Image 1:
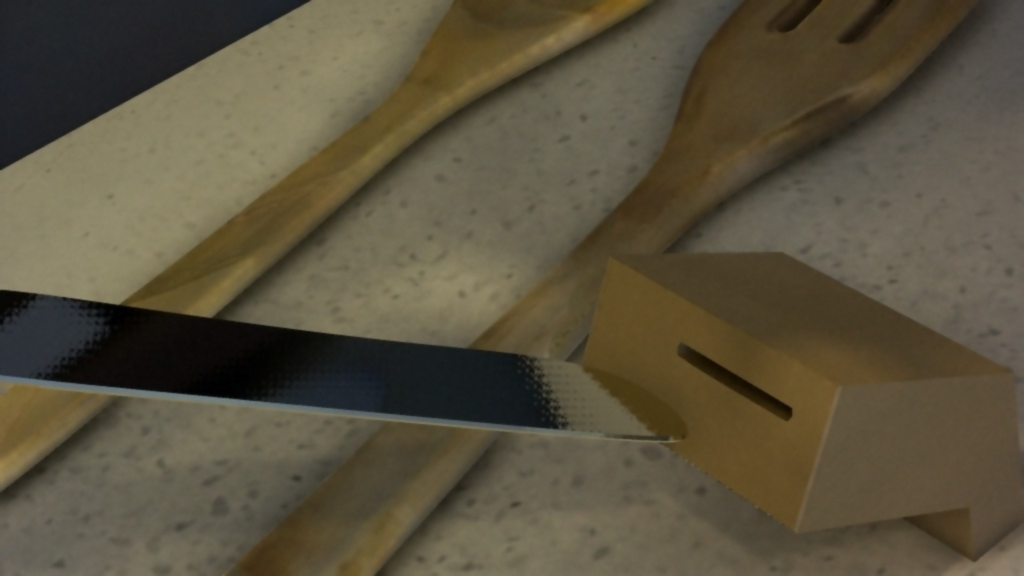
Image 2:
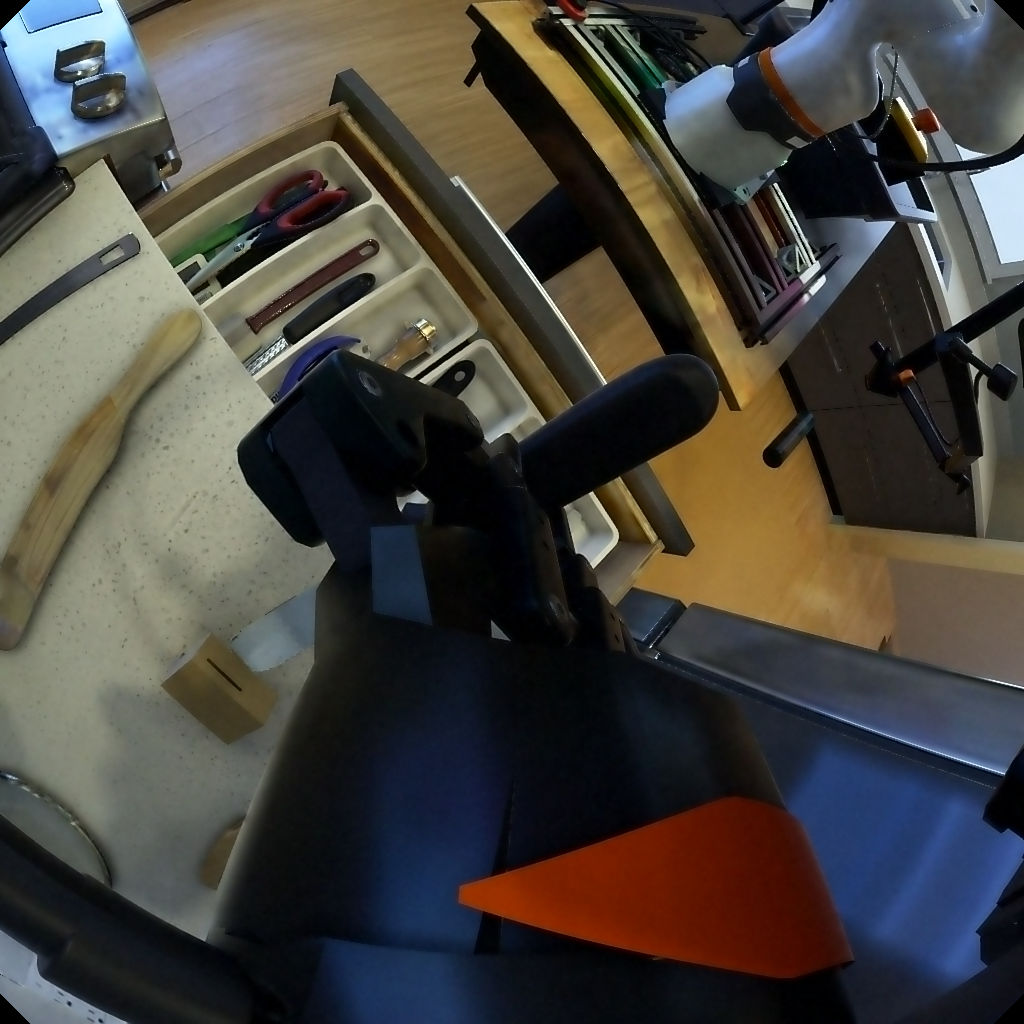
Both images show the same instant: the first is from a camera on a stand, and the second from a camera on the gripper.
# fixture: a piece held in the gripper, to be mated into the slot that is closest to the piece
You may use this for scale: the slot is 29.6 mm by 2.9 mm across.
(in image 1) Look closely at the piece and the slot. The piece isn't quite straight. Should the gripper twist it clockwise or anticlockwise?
anticlockwise
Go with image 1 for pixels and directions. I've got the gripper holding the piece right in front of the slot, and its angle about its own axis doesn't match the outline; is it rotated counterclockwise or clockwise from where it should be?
It's rotated 4.3° clockwise from where it should be.
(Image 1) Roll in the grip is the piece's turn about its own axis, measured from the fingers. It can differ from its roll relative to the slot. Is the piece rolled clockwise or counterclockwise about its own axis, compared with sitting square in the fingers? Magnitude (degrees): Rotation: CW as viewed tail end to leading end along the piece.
clockwise, 5.4 degrees
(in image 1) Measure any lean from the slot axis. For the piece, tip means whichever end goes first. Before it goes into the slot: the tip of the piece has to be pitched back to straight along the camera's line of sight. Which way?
Toward the lens
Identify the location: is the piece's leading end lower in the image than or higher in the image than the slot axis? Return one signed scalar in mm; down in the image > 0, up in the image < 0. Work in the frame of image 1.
3
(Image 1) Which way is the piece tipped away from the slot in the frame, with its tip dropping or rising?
dropping
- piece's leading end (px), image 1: x=665, y=405
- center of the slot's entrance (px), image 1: x=732, y=381
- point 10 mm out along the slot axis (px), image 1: x=692, y=384
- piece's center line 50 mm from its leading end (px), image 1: x=447, y=388
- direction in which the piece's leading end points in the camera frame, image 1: [0.72, 0.09, 0.68]
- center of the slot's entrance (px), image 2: x=224, y=675
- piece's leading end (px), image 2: x=238, y=660
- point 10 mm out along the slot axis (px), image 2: x=232, y=669
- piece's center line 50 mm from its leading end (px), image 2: x=281, y=633
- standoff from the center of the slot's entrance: 17 mm
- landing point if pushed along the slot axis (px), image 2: x=224, y=670
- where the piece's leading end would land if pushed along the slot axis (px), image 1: x=734, y=399
